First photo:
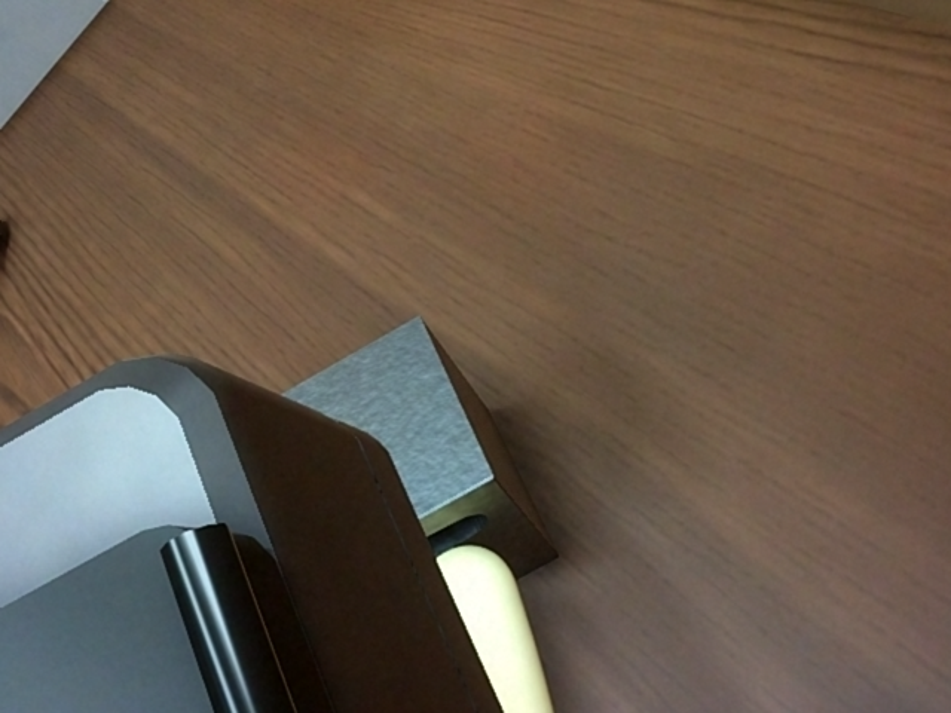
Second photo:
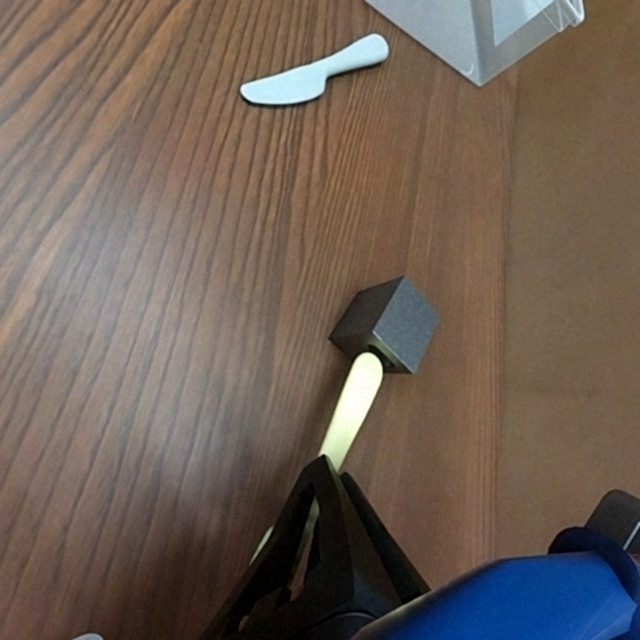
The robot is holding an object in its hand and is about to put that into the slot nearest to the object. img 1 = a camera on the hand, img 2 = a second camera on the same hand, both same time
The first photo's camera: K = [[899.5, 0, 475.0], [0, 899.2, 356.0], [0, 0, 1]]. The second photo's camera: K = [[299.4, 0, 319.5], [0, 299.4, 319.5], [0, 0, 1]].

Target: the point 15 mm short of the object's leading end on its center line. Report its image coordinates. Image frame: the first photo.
(468, 612)
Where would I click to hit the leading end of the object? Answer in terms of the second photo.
(374, 356)
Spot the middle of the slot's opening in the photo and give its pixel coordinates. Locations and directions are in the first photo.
(437, 543)
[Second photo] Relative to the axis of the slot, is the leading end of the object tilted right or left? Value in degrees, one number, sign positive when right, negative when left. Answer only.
-5
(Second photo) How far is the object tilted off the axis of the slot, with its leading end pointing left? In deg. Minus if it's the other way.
5
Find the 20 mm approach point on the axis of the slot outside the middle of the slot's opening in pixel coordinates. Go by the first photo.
(471, 628)
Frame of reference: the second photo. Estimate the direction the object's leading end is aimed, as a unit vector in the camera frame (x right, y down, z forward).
[0.43, -0.70, 0.57]
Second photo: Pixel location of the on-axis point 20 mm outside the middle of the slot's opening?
(366, 383)
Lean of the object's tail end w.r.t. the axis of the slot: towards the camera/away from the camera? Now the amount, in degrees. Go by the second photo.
8° towards
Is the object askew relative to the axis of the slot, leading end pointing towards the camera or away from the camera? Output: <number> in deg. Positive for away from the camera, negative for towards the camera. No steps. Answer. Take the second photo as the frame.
8
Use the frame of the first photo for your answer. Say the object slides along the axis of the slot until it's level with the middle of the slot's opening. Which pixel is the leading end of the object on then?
(449, 554)
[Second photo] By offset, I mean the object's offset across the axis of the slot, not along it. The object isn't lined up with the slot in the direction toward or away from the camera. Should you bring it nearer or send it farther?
Nearer
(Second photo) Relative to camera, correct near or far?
Near
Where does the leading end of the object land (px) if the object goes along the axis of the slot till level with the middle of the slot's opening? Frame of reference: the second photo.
(374, 356)
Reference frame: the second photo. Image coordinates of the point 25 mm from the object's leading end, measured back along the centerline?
(360, 389)
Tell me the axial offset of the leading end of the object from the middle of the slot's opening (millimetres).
0.2
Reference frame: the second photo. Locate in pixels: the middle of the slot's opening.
(381, 356)
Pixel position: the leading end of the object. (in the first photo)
(449, 554)
